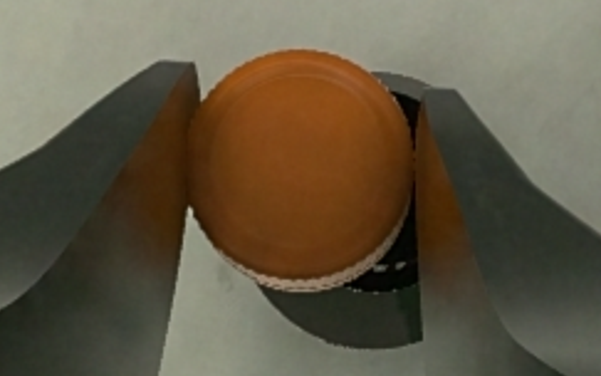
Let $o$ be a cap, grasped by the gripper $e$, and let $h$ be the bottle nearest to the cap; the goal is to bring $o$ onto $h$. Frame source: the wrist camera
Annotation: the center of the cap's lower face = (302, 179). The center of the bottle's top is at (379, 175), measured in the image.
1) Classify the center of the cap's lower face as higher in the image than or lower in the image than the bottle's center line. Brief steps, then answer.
Leading end at (302, 179), bottle at (379, 175)
Gap along the axis ≈ 2.7 mm
Pushed straight on, it lands at (303, 181)
Its miss has a component of 6.0 px down in the image
Scale that way ≈ 7.4 px/mm
Offset = 6.0 / 7.4 = 0.8 mm
Answer: lower
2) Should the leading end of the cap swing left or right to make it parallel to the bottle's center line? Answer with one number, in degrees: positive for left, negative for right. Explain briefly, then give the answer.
Leading end at (302, 179)
10 mm back along its center line: (300, 167)
If it were straight, that would be at (300, 168)
The difference has a component of 0.2 px left
At about 7.96 px/mm, that's 0.2 / 7.96 = 0.0 mm
Its back end leans asin(0.0 / 10) = 0° that way
Answer: 0
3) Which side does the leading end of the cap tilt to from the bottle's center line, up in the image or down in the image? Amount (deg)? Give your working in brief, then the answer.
Leading end at (302, 179)
10 mm back along its center line: (300, 167)
If it were straight, that would be at (300, 168)
The difference has a component of 0.1 px up in the image
At about 7.98 px/mm, that's 0.1 / 7.98 = 0.0 mm
Its back end leans asin(0.0 / 10) = 0° that way
Answer: 0 degrees
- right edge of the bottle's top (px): (467, 175)
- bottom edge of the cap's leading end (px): (301, 291)
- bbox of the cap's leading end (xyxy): [194, 72, 411, 291]
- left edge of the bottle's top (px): (290, 175)
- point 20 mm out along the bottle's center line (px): (384, 152)
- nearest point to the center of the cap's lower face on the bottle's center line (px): (379, 172)
